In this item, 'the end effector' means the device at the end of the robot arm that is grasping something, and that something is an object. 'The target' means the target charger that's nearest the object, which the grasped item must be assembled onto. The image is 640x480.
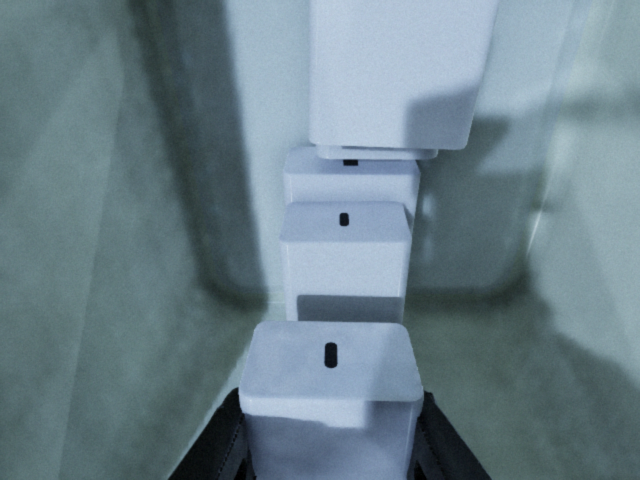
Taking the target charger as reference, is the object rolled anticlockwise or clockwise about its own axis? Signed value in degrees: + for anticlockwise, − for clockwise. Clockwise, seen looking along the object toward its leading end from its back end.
-2
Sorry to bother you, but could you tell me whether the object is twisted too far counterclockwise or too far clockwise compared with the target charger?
Clockwise
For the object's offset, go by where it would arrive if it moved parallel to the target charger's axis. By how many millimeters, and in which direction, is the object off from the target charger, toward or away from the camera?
9.8 mm away from the camera
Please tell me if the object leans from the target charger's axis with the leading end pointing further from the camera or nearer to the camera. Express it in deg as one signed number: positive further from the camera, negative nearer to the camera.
7
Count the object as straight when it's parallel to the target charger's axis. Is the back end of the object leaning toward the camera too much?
Yes
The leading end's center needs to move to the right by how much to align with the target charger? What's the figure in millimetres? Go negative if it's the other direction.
4.2
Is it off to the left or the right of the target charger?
left
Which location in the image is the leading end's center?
(329, 379)
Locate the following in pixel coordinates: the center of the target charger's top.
(344, 297)
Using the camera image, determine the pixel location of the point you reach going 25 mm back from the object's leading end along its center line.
(329, 462)
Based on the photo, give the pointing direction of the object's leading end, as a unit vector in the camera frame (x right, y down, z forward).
[0.03, -0.44, 0.90]
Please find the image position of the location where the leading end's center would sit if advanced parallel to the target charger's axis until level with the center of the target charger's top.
(331, 319)
